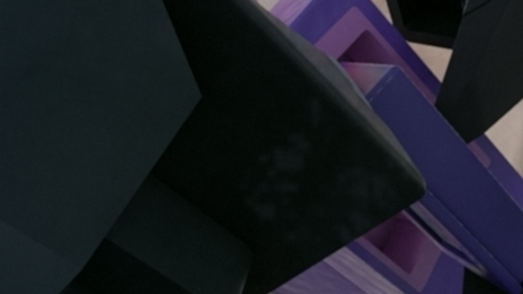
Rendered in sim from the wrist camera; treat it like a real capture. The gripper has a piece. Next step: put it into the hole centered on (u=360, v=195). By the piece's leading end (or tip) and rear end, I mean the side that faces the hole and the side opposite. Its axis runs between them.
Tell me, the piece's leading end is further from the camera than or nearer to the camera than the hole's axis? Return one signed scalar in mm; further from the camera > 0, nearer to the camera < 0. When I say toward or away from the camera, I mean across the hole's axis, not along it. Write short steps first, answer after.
Leading end at [394, 163], hole at [360, 195]
Gap along the axis ≈ 24.2 mm
Pushed straight in, it lands at [345, 162]
Its miss has a component of 17.7 px nearer to the camera
Scale that way ≈ 3.06 px/mm
Offset = 17.7 / 3.06 = 5.8 mm
Answer: -5.8
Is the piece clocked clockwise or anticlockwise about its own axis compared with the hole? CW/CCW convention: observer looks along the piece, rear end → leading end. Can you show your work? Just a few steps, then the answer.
Across its leading end, its midline runs from [374, 186] to [414, 142]
Matched to the hole, that would run from [375, 186] to [413, 141]
So it's rolled about 2° clockwise
Answer: clockwise
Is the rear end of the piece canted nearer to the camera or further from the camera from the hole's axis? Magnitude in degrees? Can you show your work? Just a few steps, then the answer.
If it were straight, the piece would be seen about 35° from end-on
It's seen about 27° from end-on
Its rear end leans 35 - 27 = 8° nearer to the camera, so its leading end points further from the camera
Answer: 8° nearer
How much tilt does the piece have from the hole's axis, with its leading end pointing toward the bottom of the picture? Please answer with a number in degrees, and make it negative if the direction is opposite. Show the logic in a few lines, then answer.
Leading end at [394, 163]
30 mm back along its center line: [457, 191]
If it were straight, that would be at [479, 166]
The difference has a component of 26.4 px toward the bottom of the picture
At about 4.94 px/mm, that's 26.4 / 4.94 = 5.3 mm
Its rear end leans asin(5.3 / 30) = 10° that way, so its leading end points toward the top of the picture
Answer: -10
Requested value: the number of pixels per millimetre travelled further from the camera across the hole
3.0
